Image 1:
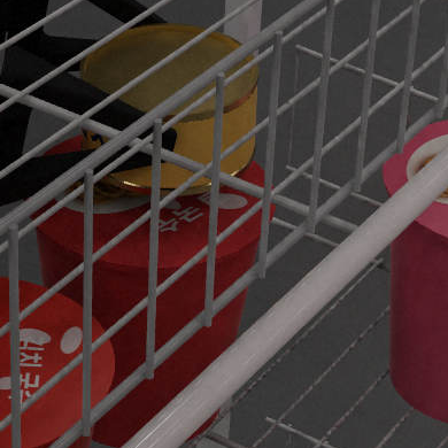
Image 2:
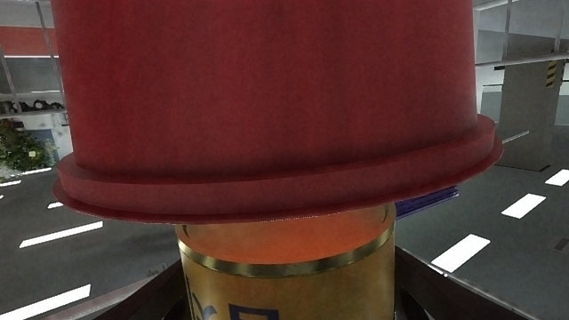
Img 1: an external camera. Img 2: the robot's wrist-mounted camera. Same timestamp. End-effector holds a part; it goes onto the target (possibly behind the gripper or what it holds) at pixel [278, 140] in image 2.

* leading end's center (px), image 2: [284, 202]
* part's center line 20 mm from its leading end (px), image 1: [169, 107]
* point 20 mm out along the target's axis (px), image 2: [283, 199]
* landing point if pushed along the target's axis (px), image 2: [278, 136]
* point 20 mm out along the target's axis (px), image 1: [152, 153]
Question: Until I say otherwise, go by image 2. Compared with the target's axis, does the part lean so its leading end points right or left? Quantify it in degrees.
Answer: 0.5 degrees right
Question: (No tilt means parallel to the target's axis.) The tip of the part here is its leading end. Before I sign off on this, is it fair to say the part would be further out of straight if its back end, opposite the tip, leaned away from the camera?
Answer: No
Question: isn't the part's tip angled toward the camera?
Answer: no
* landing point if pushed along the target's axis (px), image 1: [166, 192]
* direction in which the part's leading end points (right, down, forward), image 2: [-0.08, -0.97, -0.21]
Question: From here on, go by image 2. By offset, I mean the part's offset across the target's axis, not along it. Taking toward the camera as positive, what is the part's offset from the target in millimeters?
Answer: -6.9 mm
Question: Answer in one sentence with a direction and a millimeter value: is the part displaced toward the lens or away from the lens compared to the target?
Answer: It is displaced 6.9 mm away from the lens.
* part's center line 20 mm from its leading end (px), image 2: [288, 252]
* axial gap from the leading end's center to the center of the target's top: 24.1 mm
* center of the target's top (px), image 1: [150, 191]
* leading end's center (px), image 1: [168, 146]
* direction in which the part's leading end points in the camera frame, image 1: [-0.09, 0.81, 0.57]
